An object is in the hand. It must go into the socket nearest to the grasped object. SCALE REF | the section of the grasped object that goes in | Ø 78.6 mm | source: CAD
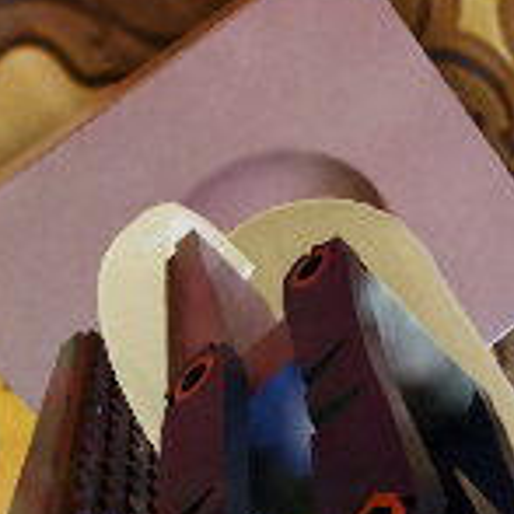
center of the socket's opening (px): (279, 273)
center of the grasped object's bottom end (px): (313, 332)
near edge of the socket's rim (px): (243, 155)
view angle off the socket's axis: 24 deg
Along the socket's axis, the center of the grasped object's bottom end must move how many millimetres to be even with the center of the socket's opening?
Can't tell exactly from this far: about 17 to 48 mm. A closer look would settle it.
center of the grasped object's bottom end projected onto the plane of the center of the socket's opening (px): (297, 283)
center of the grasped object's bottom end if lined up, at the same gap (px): (293, 320)
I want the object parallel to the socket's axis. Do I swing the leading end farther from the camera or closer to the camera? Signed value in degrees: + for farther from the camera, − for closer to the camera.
2
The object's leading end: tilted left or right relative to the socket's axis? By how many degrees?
0 deg
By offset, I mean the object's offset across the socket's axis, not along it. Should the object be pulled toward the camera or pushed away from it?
pulled
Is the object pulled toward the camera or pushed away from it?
pushed
